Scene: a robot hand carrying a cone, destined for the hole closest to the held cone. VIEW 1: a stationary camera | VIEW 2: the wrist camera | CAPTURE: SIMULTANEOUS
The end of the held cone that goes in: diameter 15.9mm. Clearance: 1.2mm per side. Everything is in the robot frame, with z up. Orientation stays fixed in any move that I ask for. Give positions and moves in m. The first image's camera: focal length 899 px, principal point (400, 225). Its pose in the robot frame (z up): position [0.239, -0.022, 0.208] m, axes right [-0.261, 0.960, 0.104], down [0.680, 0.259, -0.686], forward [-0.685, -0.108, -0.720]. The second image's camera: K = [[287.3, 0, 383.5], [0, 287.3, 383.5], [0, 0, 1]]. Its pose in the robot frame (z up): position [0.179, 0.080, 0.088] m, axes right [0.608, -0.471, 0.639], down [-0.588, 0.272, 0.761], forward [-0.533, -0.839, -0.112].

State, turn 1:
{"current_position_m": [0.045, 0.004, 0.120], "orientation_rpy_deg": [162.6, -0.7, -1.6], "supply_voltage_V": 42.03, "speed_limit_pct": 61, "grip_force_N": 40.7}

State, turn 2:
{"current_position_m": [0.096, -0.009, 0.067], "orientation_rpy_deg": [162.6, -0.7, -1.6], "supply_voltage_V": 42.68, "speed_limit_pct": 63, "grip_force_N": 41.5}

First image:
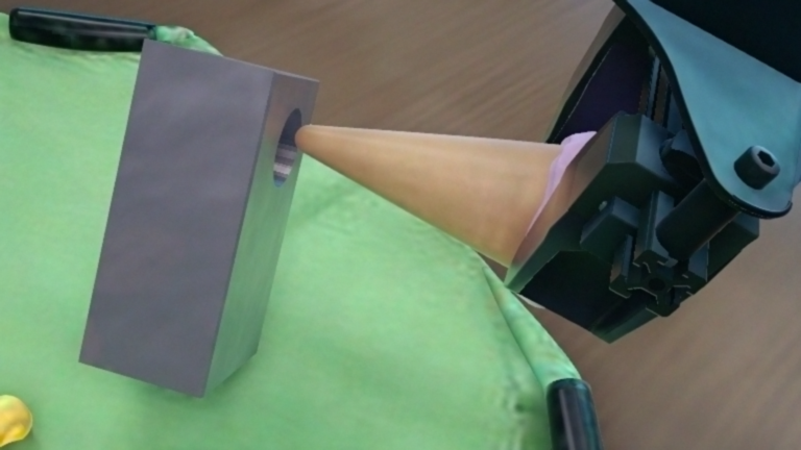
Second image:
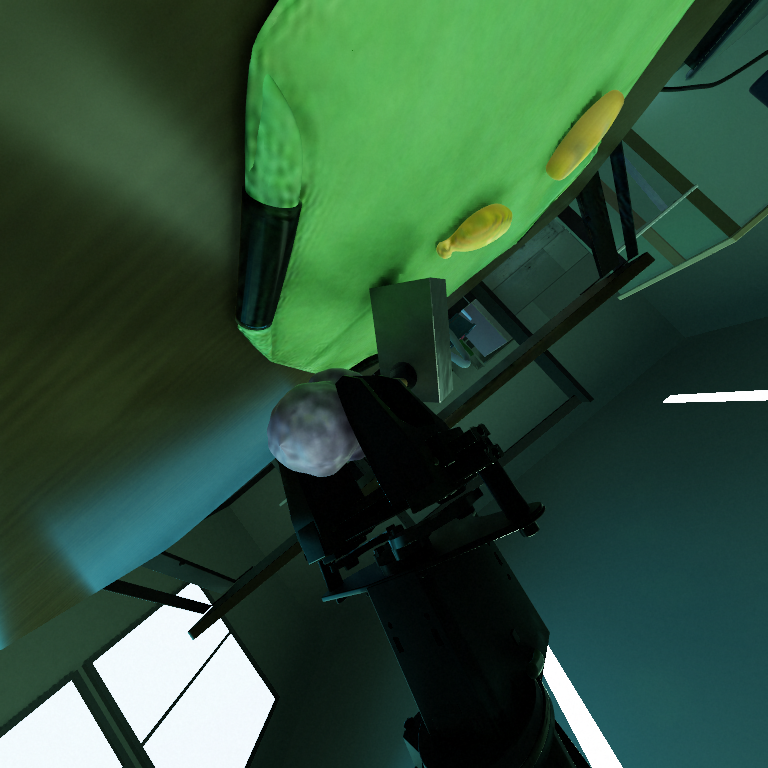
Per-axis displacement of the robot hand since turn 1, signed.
[0.051, -0.013, -0.053]

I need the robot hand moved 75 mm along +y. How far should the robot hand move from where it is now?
[0.000, 0.075, 0.000]

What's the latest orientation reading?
[162.6, -0.7, -1.6]
